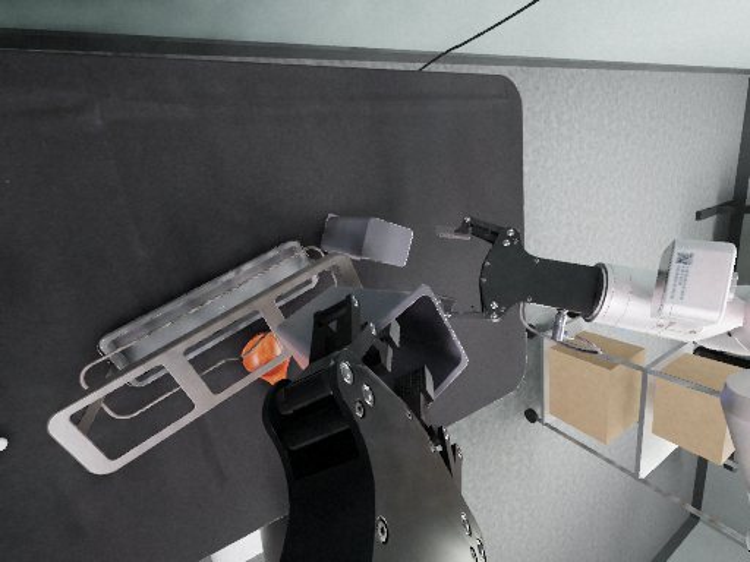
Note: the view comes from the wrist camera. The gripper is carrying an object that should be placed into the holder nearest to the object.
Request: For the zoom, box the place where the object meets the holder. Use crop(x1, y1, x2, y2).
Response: crop(180, 220, 440, 480)
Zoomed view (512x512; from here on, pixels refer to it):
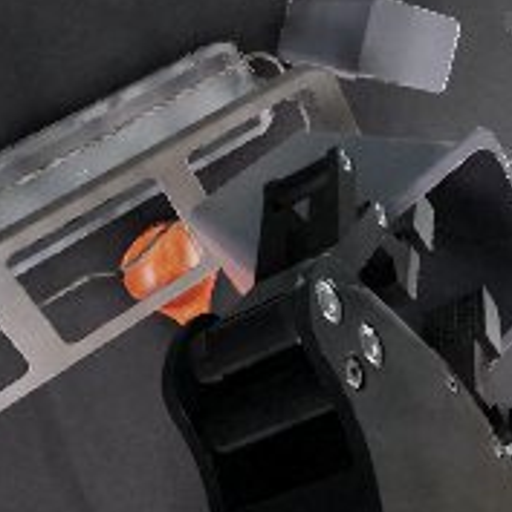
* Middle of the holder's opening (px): (271, 162)
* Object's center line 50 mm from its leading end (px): (326, 234)
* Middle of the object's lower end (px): (276, 211)
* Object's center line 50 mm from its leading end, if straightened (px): (327, 254)
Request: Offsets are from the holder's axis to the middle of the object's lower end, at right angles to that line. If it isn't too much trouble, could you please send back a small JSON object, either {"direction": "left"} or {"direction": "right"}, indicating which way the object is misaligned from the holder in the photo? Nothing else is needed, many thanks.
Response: {"direction": "left"}
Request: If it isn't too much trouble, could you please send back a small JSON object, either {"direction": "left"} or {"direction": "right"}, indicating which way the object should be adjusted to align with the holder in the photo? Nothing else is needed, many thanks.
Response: {"direction": "right"}
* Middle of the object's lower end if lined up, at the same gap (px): (298, 180)
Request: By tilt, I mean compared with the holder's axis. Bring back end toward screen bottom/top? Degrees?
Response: Toward screen bottom, 8°
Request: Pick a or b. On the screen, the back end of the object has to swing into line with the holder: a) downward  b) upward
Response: a
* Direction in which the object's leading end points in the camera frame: [-0.47, -0.03, 0.88]
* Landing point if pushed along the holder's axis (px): (251, 190)
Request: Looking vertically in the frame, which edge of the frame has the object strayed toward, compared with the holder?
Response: The bottom edge
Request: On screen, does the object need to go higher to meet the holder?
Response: Yes
